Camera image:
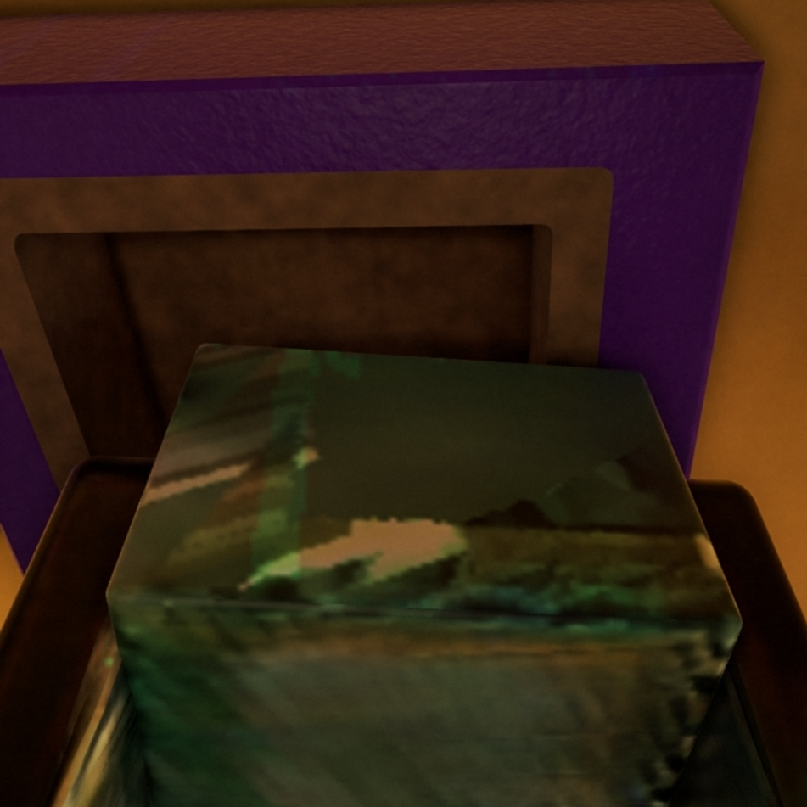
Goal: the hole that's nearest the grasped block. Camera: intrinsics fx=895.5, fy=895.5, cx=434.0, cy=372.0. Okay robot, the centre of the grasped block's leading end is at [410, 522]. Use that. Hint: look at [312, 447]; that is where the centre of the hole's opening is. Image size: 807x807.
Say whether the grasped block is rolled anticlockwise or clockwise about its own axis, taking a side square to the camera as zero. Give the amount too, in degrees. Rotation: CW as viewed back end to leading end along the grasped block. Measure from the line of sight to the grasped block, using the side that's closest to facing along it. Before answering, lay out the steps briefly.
Across its leading end, its midline runs from [213, 513] to [601, 531]
Square to the camera, that would run from [214, 520] to [603, 524]
So it's rolled about 3° clockwise
Final answer: 3° clockwise

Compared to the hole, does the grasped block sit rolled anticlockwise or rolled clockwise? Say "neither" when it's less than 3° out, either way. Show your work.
Across its leading end, its midline runs from [213, 513] to [601, 531]
Matched to the hole, that would run from [216, 529] to [604, 515]
So it's rolled about 6° clockwise
Final answer: clockwise

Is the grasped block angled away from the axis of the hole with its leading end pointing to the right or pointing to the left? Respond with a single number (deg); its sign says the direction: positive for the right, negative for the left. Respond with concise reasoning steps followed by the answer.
Leading end at [410, 522]
20 mm back along its center line: [407, 702]
If it were straight, that would be at [402, 705]
The difference has a component of 5.0 px to the right
At about 12.65 px/mm, that's 5.0 / 12.65 = 0.4 mm
Its back end leans asin(0.4 / 20) = 1° that way, so its leading end points to the left
Final answer: -1

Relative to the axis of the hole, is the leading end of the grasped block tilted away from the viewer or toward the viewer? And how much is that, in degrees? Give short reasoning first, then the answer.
If it were straight, the grasped block would be seen about 46° from end-on
It's seen about 44° from end-on
Its back end leans 46 - 44 = 2° toward the viewer, so its leading end points away from the viewer
Final answer: 2° away

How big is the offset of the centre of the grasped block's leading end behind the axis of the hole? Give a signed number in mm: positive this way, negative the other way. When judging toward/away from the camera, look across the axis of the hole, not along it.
5.8

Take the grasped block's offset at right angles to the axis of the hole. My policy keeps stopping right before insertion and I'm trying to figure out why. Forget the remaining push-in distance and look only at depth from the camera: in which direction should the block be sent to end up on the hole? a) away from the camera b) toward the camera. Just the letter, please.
b

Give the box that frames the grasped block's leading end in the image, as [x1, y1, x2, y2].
[198, 337, 644, 661]

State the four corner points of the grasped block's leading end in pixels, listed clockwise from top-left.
[198, 337], [644, 362], [569, 661], [225, 648]

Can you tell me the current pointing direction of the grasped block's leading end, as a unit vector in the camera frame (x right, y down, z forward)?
[-0.01, -0.57, 0.82]

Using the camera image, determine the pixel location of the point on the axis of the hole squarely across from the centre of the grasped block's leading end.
[308, 468]

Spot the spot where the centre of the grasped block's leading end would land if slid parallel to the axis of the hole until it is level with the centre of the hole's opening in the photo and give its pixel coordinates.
[411, 501]
